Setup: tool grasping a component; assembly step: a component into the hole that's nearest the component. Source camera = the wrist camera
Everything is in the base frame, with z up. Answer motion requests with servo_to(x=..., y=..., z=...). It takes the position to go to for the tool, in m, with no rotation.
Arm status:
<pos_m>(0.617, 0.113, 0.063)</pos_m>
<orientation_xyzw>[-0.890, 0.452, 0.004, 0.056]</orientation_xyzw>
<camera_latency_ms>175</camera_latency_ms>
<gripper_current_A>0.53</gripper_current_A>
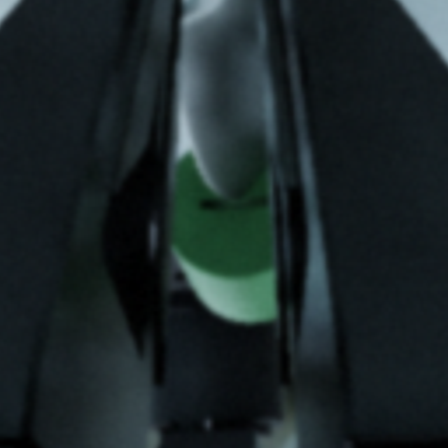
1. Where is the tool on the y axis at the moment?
0.113 m
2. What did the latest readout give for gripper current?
0.53 A
